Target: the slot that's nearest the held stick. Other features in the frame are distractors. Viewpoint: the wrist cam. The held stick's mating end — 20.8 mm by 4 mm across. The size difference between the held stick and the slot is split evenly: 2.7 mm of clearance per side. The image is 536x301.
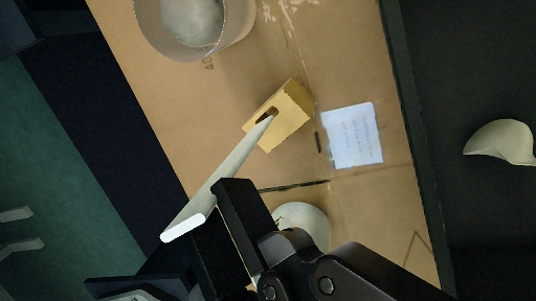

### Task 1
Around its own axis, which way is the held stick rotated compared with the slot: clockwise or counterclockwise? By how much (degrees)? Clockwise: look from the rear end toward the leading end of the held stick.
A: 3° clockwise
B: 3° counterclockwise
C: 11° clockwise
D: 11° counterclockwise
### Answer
C
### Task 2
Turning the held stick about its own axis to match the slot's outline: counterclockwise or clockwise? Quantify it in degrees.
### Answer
11° counterclockwise
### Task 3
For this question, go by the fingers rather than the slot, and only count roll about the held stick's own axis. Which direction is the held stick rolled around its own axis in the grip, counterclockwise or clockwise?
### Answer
clockwise
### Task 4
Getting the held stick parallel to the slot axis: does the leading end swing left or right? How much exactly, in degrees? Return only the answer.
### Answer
4° right
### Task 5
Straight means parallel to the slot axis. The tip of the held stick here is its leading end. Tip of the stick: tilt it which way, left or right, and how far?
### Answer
4° to the right
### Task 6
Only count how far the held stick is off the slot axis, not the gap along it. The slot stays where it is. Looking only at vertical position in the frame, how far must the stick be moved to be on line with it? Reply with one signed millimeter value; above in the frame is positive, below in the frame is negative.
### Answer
-3 mm
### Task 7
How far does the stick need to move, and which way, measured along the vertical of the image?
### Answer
3 mm toward the bottom
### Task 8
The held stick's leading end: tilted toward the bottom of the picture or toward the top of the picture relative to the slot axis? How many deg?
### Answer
7° down
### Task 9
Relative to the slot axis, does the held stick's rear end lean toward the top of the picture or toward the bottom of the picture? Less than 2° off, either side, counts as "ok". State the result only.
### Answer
up
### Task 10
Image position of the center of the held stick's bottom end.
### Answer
[263, 122]
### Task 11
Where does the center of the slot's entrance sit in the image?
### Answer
[266, 117]
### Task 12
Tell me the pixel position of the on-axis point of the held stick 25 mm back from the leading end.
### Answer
[257, 130]
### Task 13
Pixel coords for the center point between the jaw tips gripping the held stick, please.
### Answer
[212, 198]
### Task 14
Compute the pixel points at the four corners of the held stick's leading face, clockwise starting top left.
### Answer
[252, 126], [272, 114], [274, 118], [255, 130]
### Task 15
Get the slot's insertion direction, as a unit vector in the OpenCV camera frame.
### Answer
[0.24, -0.43, 0.87]
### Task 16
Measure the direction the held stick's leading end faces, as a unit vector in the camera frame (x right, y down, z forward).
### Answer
[0.17, -0.33, 0.93]
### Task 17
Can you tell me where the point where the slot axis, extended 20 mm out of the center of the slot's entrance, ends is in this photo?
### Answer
[261, 125]
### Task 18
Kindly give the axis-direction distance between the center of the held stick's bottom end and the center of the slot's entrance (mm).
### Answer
21
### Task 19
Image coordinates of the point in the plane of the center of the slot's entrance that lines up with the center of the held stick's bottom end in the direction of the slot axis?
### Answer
[269, 114]
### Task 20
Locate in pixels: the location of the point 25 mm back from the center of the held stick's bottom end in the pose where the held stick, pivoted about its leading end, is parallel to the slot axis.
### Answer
[255, 134]
